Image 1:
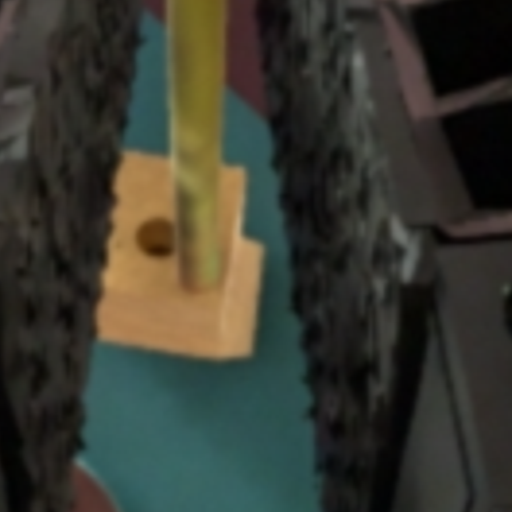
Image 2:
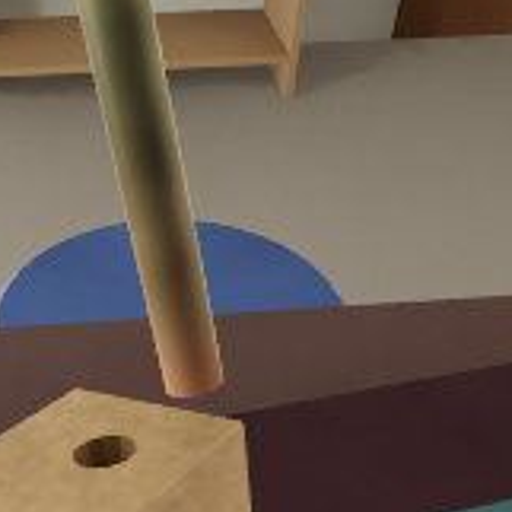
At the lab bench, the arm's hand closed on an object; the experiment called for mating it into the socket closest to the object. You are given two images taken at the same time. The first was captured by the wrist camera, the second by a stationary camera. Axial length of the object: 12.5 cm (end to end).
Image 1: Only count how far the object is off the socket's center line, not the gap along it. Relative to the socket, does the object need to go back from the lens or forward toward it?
Back from the lens, 8.7 mm.
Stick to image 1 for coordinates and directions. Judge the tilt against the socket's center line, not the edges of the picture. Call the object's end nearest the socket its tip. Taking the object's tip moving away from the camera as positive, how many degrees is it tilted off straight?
-5°
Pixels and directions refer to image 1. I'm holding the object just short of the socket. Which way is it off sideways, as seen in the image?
Right.
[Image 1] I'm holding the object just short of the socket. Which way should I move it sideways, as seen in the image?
Left.
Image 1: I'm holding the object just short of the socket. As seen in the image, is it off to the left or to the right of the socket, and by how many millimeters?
To the right, 5.7 mm
